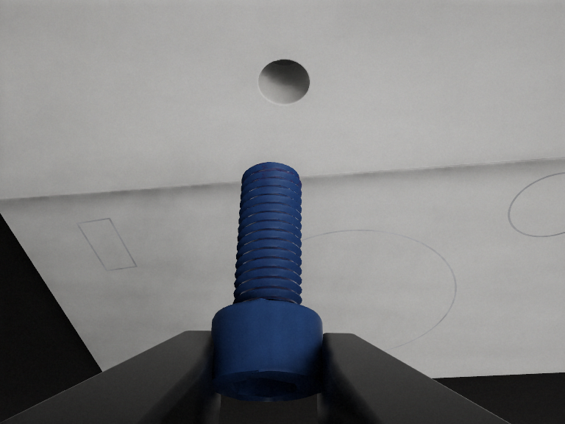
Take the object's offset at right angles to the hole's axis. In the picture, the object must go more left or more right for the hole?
More right

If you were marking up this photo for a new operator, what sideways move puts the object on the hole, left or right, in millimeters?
Right, 2 mm

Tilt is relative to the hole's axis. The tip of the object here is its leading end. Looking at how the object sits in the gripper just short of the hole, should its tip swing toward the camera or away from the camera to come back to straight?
Its tip should swing 13° away from the camera.

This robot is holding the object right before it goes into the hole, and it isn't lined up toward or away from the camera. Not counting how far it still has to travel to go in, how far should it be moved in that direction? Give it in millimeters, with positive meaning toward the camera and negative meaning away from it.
-3 mm

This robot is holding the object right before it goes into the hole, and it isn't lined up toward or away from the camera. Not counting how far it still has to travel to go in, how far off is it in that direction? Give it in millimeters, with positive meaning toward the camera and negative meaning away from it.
+3 mm

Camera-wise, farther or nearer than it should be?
Nearer
